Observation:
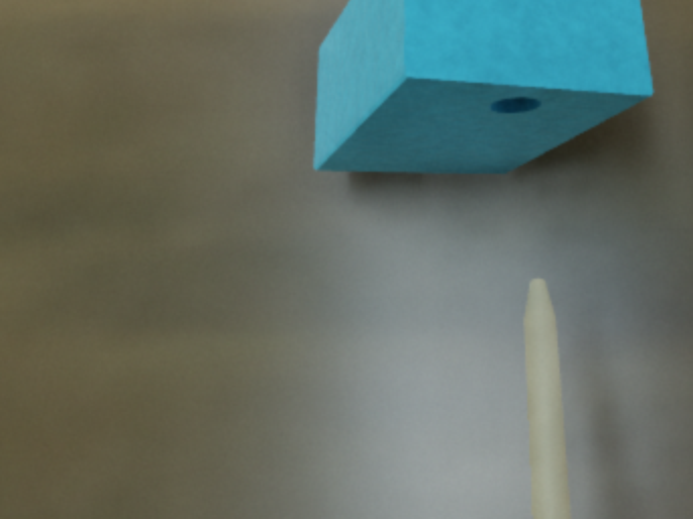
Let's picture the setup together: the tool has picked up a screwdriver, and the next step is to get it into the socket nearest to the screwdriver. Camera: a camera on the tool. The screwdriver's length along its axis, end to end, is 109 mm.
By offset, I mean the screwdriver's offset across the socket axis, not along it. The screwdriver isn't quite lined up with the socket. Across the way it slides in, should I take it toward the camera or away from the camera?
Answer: away
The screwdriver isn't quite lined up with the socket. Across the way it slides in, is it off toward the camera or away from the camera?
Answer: toward
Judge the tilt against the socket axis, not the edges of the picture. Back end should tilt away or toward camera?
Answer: away
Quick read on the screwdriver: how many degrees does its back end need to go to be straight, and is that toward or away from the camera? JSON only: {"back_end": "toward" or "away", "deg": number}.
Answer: {"back_end": "away", "deg": 26}
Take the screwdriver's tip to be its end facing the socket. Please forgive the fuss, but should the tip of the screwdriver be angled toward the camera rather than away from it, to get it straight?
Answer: Yes
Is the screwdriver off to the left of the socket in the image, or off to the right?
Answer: It's off to the right.
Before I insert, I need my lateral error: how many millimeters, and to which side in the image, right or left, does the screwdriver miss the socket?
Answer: 1.6 mm, right
